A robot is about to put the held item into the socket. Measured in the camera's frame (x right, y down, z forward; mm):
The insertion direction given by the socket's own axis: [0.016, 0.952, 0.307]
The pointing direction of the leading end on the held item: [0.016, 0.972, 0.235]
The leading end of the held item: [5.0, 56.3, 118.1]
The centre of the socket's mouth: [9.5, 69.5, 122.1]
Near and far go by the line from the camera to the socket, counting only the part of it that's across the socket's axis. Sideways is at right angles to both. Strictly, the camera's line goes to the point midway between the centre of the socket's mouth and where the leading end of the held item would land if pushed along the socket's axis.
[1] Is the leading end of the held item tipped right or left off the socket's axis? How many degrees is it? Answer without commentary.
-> 0°
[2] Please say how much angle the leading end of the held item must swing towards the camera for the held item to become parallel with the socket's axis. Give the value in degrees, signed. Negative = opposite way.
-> -4
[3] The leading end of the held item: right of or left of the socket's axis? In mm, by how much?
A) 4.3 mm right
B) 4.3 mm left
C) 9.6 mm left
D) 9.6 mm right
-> B
